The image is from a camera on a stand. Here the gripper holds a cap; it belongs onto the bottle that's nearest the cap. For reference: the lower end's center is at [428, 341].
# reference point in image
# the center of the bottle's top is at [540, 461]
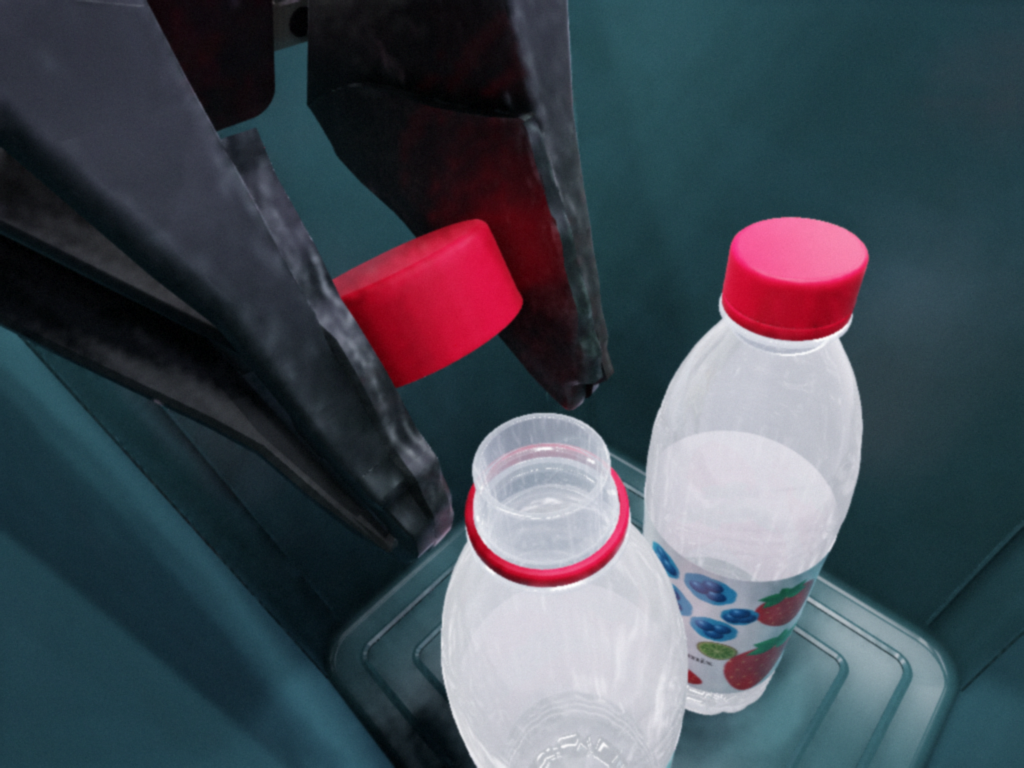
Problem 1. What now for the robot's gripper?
Tilt the cap's back end 14.5° to the right and 20.8° nearer to the camera, pivoting on its lower end. Shift the cap 15 mm to the right and 5 mm nearer to the camera. Then slide it straight on.

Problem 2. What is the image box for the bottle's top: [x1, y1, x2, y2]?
[472, 411, 611, 520]

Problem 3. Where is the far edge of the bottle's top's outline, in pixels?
[528, 412]

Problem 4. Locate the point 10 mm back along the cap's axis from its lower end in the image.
[398, 282]

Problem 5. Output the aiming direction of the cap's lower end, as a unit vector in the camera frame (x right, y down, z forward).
[0.39, 0.84, 0.37]

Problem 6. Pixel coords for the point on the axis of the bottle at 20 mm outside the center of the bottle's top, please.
[531, 378]

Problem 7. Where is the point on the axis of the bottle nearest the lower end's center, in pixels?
[527, 345]

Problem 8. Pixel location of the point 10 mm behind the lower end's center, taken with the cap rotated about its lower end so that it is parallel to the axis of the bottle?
[414, 286]

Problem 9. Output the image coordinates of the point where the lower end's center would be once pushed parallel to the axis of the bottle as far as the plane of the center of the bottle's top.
[457, 454]
